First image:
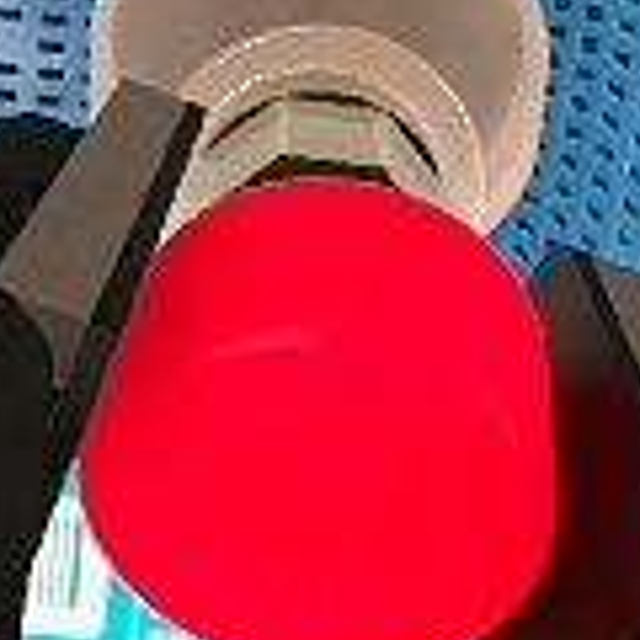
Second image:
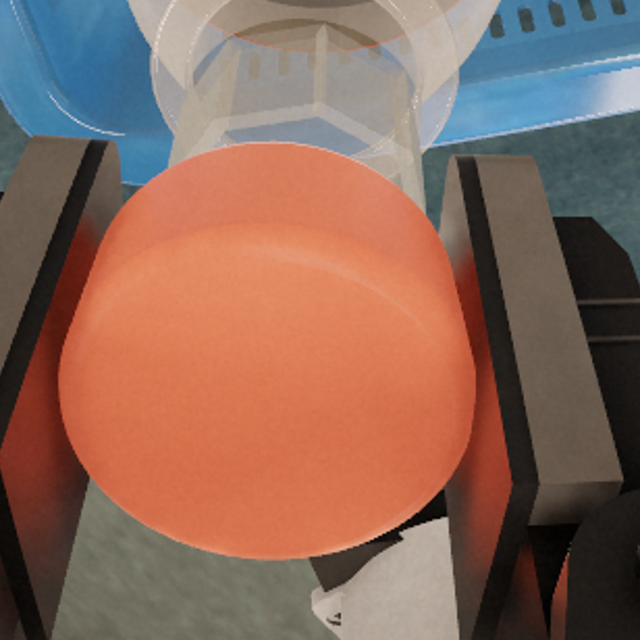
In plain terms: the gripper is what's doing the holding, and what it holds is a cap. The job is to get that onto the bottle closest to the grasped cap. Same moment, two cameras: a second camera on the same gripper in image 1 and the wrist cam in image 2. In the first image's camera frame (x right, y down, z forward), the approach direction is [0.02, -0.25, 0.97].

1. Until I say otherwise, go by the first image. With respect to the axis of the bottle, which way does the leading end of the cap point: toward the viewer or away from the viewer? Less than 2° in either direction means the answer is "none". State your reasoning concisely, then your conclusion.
Leading end at [335, 345]
10 mm back along its center line: [319, 443]
If it were straight, that would be at [337, 414]
The difference has a component of 31.1 px away from the viewer
At about 14.07 px/mm, that's 31.1 / 14.07 = 2.2 mm
Its back end leans asin(2.2 / 10) = 13° that way, so its leading end points toward the viewer
Answer: Toward
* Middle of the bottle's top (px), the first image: [315, 276]
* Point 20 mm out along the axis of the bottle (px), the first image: [314, 396]
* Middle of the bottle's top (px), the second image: [296, 209]
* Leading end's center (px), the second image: [273, 298]
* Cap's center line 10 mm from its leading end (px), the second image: [269, 368]
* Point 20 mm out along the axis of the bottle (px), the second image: [286, 380]
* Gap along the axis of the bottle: 11.3 mm
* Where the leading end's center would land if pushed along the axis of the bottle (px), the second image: [279, 209]
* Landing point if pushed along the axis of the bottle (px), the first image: [333, 283]
